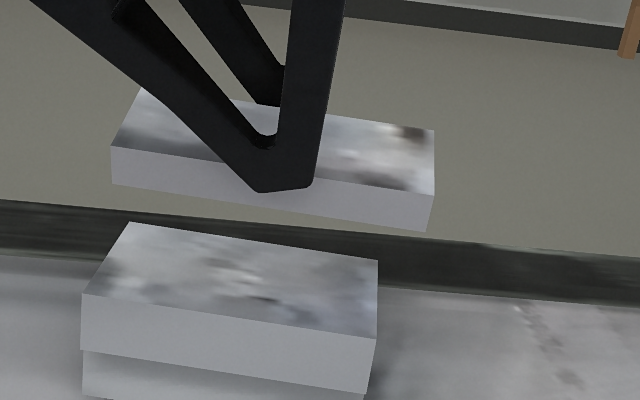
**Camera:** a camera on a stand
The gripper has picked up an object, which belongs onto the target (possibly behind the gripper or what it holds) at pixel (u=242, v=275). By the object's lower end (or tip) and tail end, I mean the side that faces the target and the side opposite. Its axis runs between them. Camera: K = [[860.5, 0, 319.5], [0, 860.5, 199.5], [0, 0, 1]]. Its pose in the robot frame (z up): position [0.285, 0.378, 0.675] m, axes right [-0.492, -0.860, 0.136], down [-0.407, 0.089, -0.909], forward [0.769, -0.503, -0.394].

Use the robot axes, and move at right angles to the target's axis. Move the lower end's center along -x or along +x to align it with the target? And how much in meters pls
+x, 0.007 m
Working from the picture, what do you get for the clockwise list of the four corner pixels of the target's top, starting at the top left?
[128, 220], [379, 259], [377, 340], [79, 293]
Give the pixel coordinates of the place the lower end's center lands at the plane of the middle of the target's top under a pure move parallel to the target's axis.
[262, 284]
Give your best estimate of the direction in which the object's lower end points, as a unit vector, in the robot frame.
[0.21, -0.14, -0.97]
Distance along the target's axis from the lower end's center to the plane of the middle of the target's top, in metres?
0.033 m
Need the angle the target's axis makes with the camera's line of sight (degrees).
61.2°
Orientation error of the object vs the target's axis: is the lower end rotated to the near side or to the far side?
Far side
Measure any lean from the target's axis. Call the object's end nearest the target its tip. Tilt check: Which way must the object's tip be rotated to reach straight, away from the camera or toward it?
The tip must be rotated 14.7° toward the camera.
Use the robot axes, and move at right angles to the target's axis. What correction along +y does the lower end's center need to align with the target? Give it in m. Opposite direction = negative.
+0.003
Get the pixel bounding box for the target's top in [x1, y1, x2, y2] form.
[79, 220, 379, 340]
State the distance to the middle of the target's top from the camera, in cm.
24.4 cm
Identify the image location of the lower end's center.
[276, 174]
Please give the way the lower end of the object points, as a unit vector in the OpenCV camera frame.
[-0.11, 0.78, 0.61]
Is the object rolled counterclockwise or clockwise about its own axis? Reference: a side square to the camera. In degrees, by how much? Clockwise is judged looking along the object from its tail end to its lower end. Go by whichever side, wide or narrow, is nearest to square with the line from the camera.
Clockwise, 4.8°
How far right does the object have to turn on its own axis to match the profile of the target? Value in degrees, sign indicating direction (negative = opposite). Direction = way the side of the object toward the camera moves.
+0.1
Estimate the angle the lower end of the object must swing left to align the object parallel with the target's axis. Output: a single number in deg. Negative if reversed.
+1.3
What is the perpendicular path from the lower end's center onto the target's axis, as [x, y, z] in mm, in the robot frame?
[6.5, 3.2, 0.0]
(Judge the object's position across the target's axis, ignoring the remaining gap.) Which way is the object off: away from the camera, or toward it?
toward
